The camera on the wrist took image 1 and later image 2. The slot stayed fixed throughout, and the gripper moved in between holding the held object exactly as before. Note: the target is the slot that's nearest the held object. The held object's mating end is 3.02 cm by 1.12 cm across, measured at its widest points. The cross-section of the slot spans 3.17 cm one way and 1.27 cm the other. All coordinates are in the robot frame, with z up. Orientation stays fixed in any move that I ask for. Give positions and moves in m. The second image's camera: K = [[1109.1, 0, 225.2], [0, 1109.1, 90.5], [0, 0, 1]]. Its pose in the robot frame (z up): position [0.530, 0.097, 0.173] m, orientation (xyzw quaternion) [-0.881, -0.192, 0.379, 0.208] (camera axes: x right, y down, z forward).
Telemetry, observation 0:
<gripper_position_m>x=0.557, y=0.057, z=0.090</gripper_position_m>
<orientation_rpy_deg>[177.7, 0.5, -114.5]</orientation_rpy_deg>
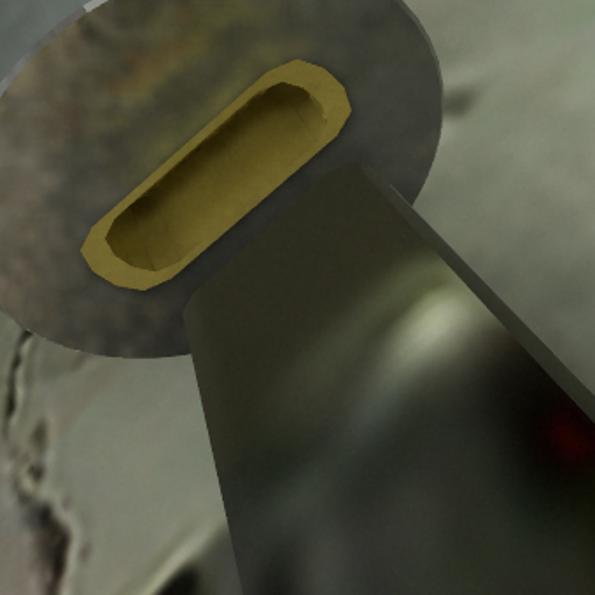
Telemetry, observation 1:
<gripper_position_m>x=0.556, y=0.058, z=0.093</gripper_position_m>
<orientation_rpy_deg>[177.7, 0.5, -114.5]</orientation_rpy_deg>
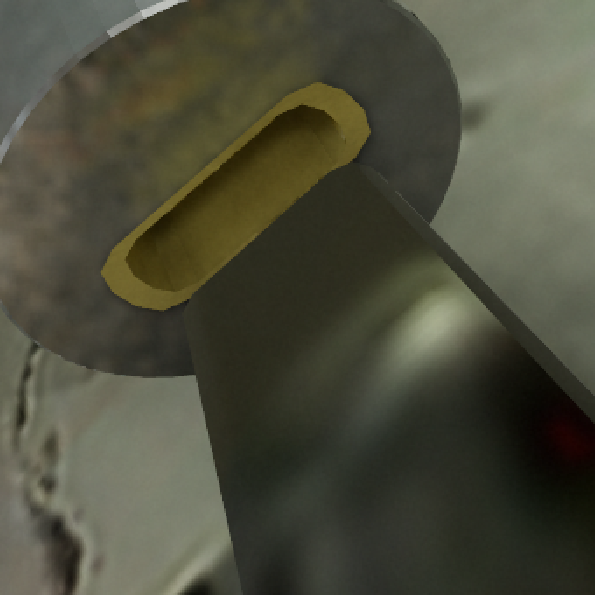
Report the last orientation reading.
[177.7, 0.5, -114.5]

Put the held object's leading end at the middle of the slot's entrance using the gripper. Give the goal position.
x=0.541, y=0.062, z=0.090

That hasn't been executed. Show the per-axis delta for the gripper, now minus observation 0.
x=-0.001, y=0.001, z=0.003
